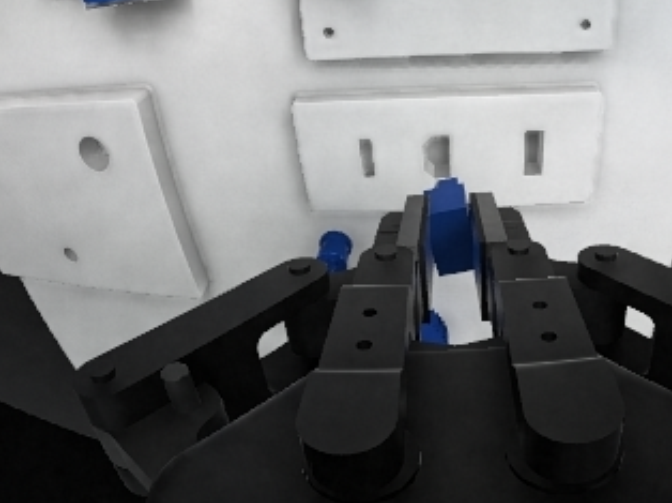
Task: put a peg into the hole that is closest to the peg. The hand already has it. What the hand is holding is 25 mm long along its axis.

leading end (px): [450, 201]
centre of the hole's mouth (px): [436, 158]
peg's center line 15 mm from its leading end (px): [451, 224]
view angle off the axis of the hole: 29°
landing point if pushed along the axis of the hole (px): [448, 151]
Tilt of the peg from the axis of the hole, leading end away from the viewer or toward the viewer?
away
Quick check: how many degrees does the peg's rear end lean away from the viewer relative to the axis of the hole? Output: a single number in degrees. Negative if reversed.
-7
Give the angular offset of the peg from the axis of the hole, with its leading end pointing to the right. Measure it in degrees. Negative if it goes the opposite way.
0
